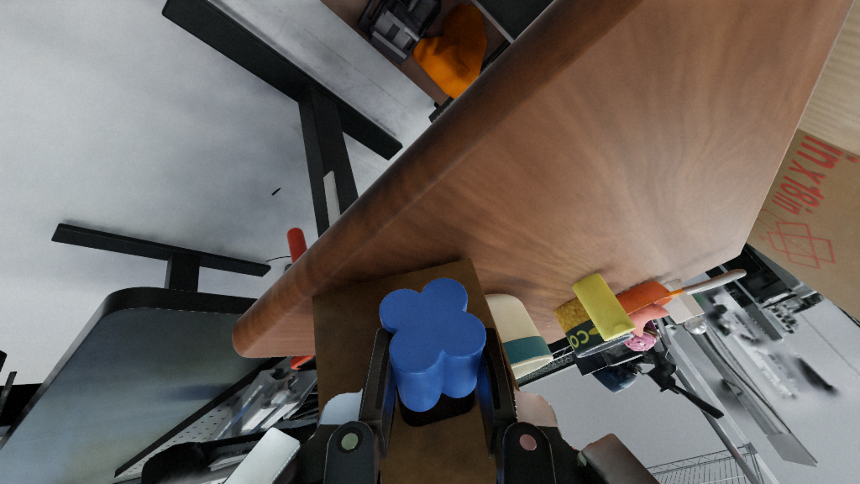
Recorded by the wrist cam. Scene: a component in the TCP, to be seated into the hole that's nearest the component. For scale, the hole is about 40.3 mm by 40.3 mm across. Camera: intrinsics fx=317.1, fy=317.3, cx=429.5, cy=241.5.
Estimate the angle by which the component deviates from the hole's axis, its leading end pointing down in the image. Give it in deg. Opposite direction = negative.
13

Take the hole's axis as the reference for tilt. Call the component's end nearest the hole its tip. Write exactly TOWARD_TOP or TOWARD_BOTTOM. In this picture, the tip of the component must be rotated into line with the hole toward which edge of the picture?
TOWARD_TOP

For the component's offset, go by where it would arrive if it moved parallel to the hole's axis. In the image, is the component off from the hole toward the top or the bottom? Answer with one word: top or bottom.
top

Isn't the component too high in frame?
Yes

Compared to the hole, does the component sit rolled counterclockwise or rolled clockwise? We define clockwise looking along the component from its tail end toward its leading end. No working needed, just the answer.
counterclockwise

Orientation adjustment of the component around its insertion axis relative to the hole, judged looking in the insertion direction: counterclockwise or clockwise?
clockwise

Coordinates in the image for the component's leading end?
(432, 365)

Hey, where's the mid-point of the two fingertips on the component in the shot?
(436, 344)

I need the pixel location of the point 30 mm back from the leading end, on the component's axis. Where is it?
(431, 332)

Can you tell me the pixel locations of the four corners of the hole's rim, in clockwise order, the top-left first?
(383, 342), (460, 323), (486, 407), (399, 432)

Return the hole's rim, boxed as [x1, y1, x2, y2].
[383, 323, 486, 432]

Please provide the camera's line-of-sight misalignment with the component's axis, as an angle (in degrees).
23°

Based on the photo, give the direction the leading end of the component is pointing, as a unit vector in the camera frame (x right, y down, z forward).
[0.02, 0.70, 0.71]

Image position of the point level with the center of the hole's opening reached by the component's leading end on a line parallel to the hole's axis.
(432, 369)
